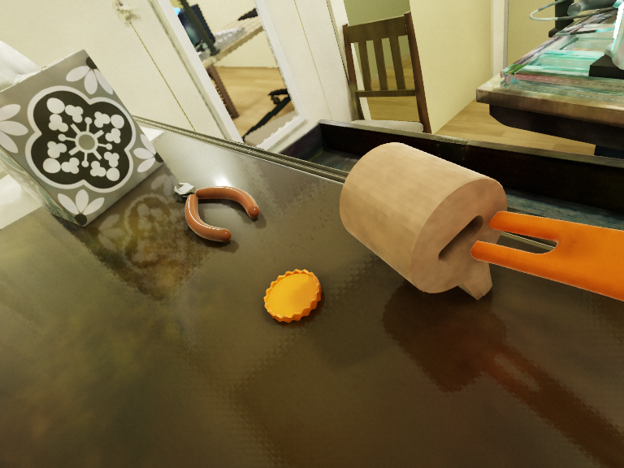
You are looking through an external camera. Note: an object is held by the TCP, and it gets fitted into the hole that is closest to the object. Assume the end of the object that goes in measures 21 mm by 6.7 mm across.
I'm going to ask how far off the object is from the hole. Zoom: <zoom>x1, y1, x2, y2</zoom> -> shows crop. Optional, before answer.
<zoom>404, 130, 624, 350</zoom>
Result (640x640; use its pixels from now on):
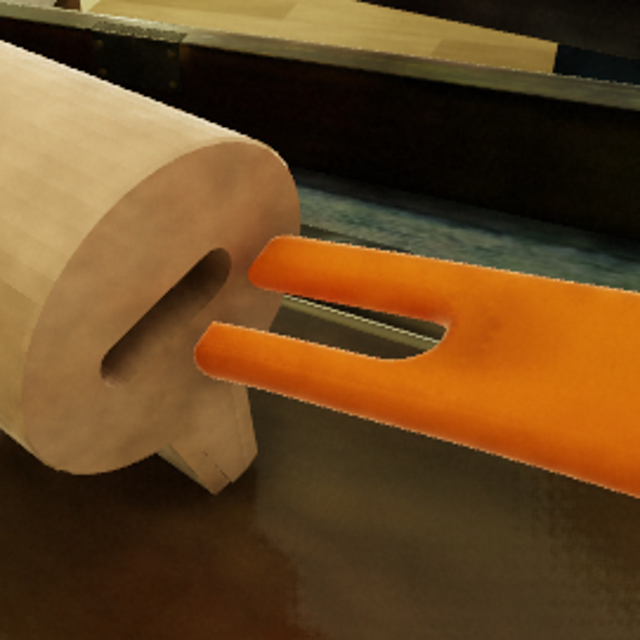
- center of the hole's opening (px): (167, 319)
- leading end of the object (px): (234, 302)
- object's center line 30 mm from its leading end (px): (501, 360)
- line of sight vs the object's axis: 56 deg
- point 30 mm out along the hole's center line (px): (393, 452)
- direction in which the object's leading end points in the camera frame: [-0.48, -0.19, 0.86]
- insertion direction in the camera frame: [-0.47, -0.45, 0.76]
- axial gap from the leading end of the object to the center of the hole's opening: 3.5 mm
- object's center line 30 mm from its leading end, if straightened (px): (477, 433)
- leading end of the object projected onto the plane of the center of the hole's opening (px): (211, 290)

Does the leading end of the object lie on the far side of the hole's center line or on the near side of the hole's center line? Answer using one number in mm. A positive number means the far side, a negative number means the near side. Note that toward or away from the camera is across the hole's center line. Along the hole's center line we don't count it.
4.8

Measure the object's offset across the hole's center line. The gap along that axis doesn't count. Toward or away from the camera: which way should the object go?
Toward the camera

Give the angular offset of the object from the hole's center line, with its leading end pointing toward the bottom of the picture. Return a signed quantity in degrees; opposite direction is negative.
14

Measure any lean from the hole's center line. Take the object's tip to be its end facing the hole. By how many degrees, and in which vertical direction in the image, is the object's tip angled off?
14° down

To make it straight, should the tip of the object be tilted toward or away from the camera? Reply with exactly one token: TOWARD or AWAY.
TOWARD

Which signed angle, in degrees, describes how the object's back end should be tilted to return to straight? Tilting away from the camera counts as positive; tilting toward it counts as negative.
+7°
